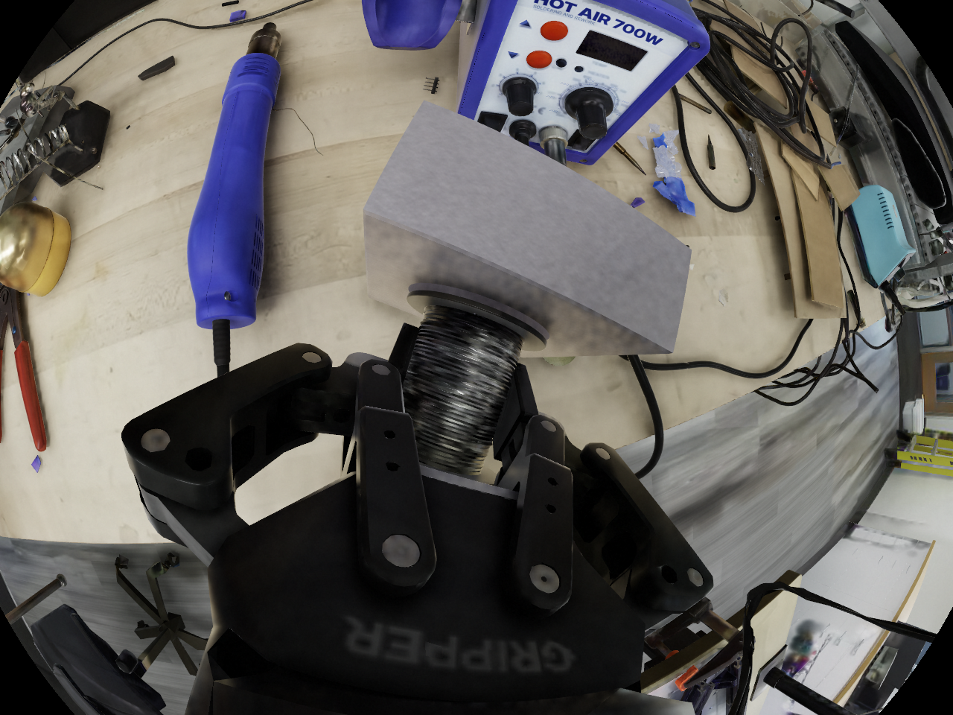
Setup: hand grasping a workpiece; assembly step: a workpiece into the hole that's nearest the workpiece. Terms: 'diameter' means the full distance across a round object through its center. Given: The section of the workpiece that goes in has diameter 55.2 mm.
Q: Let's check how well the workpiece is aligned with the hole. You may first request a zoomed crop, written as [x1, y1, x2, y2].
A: [330, 200, 670, 540]
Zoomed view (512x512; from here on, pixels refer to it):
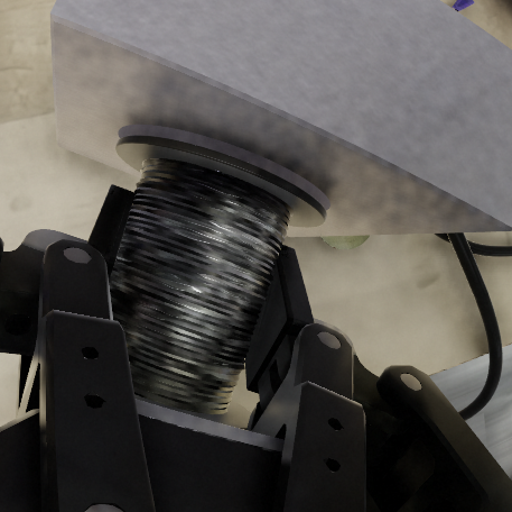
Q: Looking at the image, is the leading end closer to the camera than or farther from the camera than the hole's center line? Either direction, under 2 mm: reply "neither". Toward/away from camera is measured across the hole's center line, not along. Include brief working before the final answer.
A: Leading end at [221, 181], hole at [223, 172]
Gap along the axis ≈ 3.6 mm
Pushed straight in, it lands at [226, 168]
Its miss has a component of 5.4 px closer to the camera
Scale that way ≈ 0.85 px/mm
Offset = 5.4 / 0.85 = 6.4 mm
So: Closer
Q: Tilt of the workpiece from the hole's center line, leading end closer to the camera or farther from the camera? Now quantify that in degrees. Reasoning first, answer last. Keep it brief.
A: Leading end at [221, 181]
50 mm back along its center line: [154, 372]
If it were straight, that would be at [154, 372]
The difference has a component of 0.2 px closer to the camera
At about 0.66 px/mm, that's 0.2 / 0.66 = 0.3 mm
Its back end leans asin(0.3 / 50) = 0° that way
So: 0°
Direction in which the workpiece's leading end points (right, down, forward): [0.33, -0.94, 0.11]
